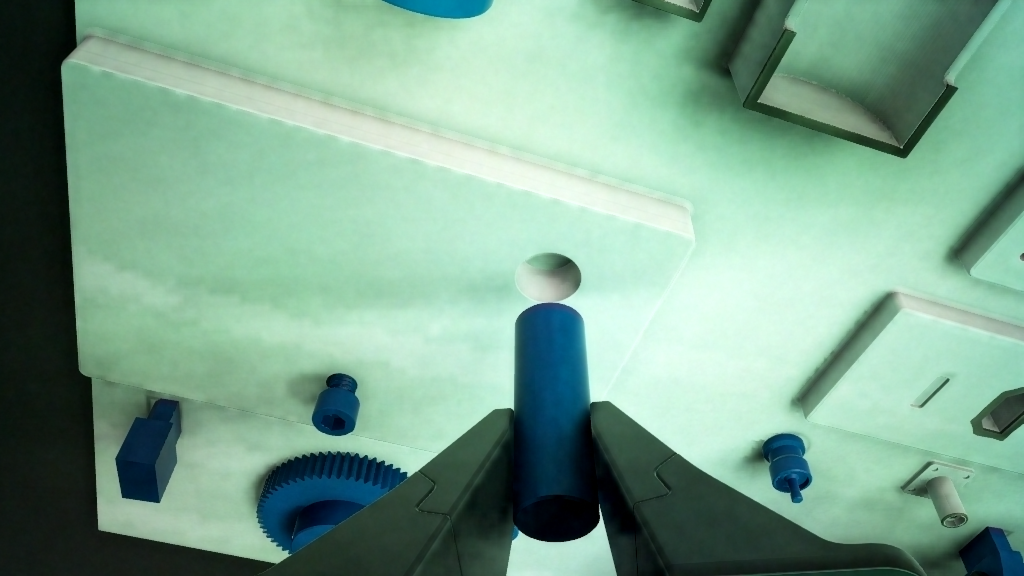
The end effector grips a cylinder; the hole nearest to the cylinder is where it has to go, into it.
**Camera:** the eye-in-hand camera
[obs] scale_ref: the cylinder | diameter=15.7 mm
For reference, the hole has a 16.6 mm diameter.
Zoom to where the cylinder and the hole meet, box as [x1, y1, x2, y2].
[310, 0, 880, 570]
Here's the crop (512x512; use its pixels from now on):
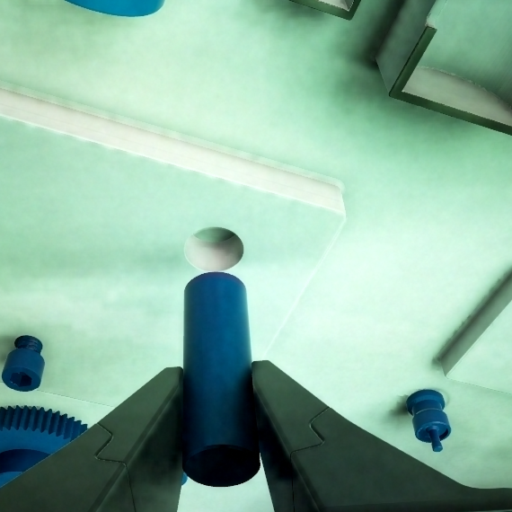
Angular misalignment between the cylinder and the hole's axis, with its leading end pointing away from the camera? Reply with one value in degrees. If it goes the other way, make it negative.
-2
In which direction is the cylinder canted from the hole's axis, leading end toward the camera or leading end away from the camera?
toward
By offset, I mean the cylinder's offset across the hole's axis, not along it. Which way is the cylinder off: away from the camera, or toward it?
toward
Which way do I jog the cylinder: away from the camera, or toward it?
away
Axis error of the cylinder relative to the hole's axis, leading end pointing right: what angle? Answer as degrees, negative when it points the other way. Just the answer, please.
-1
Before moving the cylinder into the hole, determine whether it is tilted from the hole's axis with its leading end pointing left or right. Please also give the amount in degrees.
1° left
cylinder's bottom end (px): (215,292)
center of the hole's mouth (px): (214,250)
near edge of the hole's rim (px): (213,227)
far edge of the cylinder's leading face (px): (215,314)
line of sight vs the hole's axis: 40°
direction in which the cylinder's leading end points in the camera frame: [0.01, -0.68, 0.73]
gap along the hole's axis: 27 mm
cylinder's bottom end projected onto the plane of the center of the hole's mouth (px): (215,224)
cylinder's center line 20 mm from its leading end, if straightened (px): (215,353)
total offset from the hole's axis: 9 mm
